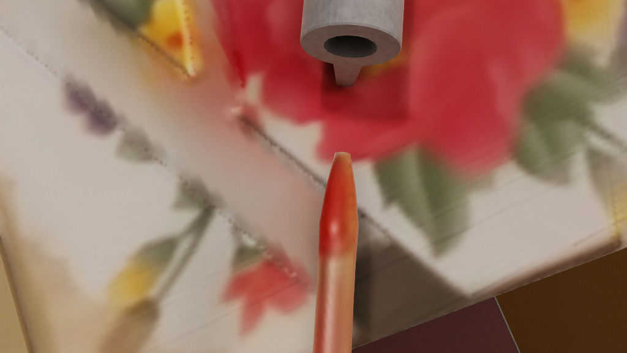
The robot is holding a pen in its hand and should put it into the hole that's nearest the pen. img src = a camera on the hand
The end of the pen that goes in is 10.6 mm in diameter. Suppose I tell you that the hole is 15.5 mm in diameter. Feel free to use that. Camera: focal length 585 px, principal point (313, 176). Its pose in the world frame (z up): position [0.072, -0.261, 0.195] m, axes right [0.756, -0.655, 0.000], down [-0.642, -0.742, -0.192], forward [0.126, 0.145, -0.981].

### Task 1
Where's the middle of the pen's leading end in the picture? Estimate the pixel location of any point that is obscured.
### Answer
(342, 154)
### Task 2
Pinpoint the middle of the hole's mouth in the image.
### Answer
(350, 47)
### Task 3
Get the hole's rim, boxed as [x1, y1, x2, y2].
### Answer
[323, 35, 377, 57]
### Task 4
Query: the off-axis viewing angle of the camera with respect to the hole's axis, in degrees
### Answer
66
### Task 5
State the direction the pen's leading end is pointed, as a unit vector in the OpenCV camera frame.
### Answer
[0.06, -0.97, 0.23]
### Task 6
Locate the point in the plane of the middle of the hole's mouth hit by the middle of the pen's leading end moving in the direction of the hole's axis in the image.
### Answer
(350, 43)
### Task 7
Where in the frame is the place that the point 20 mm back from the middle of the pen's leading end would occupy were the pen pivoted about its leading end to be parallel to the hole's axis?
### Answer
(337, 225)
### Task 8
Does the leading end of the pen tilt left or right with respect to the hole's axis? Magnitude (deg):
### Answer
1 degree left
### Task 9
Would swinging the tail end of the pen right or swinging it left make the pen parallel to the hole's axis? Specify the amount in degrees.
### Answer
1 degree left
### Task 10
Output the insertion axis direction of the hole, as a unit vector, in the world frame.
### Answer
[0.71, 0.70, 0.00]
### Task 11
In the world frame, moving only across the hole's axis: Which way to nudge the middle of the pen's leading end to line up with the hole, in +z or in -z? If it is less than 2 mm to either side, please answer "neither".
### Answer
-z
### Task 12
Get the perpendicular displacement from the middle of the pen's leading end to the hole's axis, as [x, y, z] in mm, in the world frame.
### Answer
[0.0, 0.0, -2.7]
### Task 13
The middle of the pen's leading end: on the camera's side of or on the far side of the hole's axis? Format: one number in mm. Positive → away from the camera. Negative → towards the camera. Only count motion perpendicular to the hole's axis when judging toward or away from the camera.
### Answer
-3
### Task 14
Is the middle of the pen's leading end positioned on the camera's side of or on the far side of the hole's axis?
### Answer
camera's side
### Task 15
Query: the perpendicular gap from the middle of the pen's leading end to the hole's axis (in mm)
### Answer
3
